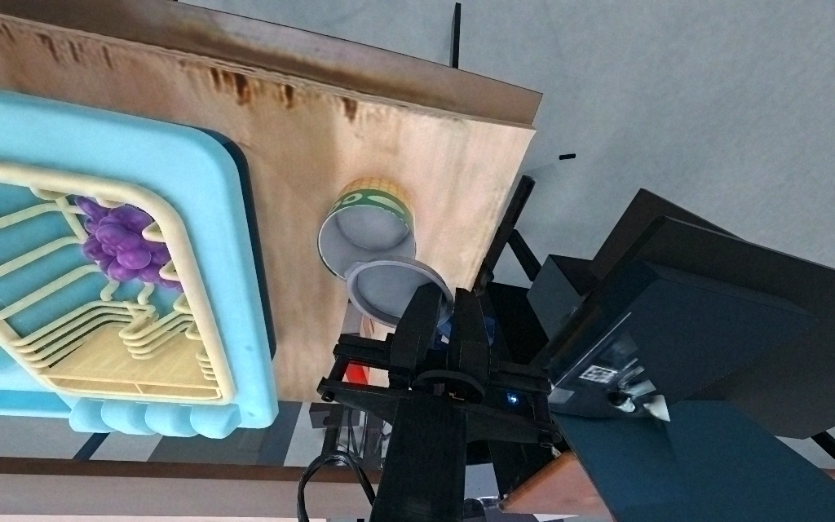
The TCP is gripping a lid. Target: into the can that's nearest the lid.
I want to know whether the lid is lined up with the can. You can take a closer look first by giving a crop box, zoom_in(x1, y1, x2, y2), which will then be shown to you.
zoom_in(250, 100, 540, 390)
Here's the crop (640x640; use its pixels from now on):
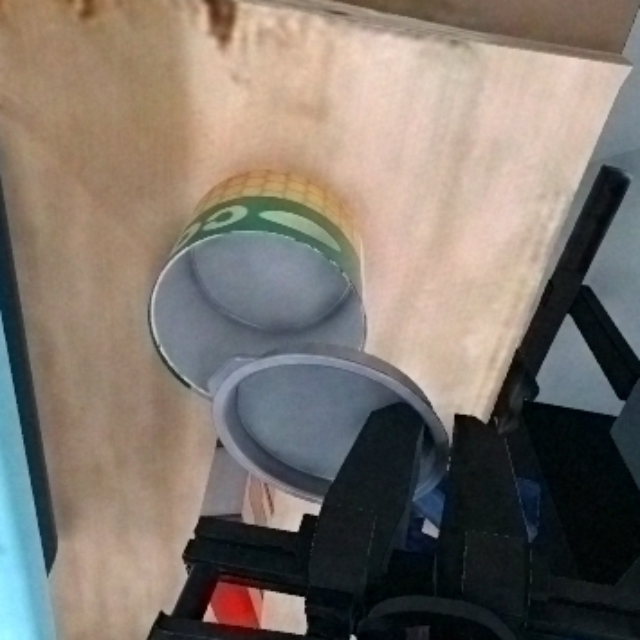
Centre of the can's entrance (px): (259, 328)
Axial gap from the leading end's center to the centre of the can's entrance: 29.1 mm
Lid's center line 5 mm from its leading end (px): (332, 431)
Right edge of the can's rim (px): (362, 339)
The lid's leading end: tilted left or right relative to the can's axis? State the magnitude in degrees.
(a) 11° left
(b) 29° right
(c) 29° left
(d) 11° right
d
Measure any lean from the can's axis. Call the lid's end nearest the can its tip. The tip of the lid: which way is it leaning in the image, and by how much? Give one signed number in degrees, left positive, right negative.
-11°
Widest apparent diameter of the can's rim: 211 px
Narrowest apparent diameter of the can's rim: 173 px
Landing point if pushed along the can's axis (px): (337, 356)
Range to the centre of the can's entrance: 18.9 cm
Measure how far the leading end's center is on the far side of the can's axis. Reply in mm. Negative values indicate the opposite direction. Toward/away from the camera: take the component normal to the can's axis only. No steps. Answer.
+7.4
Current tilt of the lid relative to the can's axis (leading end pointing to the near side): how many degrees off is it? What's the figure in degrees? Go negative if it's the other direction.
+12
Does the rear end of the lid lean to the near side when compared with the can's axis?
No
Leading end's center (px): (336, 417)
